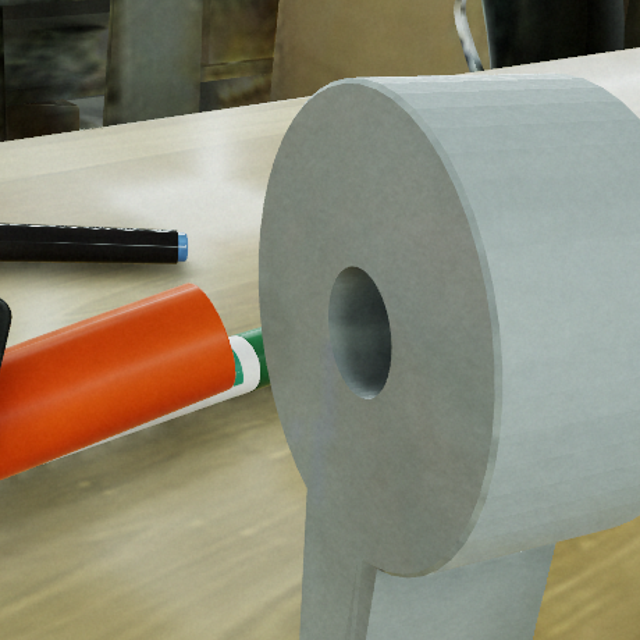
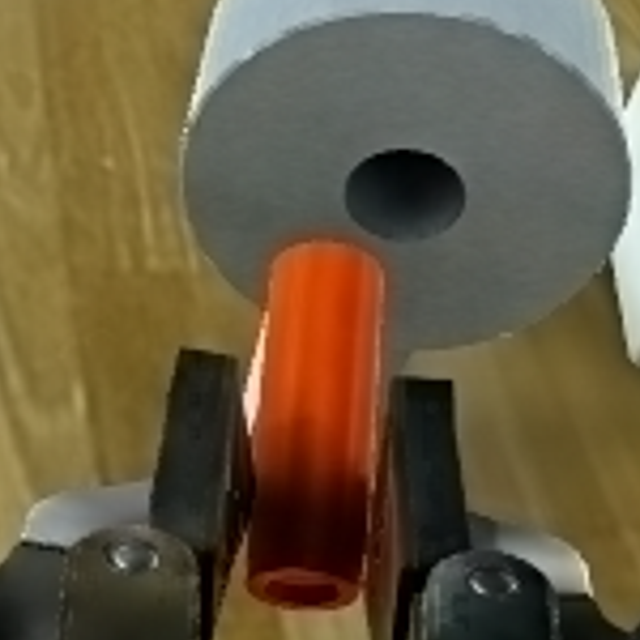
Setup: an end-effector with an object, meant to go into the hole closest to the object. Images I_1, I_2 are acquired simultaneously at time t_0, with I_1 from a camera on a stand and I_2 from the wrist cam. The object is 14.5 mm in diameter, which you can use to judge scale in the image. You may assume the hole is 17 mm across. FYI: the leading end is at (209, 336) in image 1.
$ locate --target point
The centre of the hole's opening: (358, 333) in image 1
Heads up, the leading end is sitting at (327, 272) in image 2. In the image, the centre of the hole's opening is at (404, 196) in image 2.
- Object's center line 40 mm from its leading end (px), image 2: (305, 545)
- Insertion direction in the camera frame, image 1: [0.84, -0.14, 0.52]

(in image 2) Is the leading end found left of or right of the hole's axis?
Left
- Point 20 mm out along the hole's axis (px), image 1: (210, 353)
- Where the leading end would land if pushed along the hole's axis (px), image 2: (335, 194)
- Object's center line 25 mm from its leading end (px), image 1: (18, 408)
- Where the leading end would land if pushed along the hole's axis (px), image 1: (324, 321)
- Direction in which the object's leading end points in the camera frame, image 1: [0.82, -0.36, 0.45]
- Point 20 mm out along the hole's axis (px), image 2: (399, 294)

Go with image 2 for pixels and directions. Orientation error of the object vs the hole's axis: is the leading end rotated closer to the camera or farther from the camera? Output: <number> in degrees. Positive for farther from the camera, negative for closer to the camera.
-13

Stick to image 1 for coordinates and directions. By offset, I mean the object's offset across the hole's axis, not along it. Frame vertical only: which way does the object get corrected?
Toward the bottom

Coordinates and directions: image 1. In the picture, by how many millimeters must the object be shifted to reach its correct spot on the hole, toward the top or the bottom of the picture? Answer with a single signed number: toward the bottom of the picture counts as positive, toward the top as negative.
+2 mm
